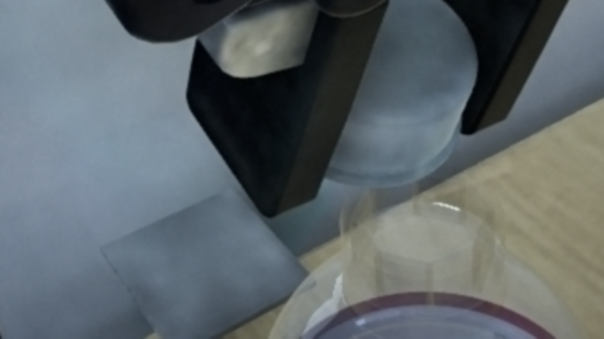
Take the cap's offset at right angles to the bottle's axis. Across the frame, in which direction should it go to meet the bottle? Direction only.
right

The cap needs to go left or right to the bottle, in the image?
Right

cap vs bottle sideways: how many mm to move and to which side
8.8 mm, right

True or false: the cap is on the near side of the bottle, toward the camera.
True

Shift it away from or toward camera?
Away

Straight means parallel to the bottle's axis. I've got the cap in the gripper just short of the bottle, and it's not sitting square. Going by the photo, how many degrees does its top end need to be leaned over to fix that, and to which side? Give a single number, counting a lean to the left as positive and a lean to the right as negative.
18°

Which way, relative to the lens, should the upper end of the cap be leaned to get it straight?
Away from the lens

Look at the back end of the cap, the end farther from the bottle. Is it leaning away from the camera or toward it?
Toward it

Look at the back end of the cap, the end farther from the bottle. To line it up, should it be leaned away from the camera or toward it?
Away
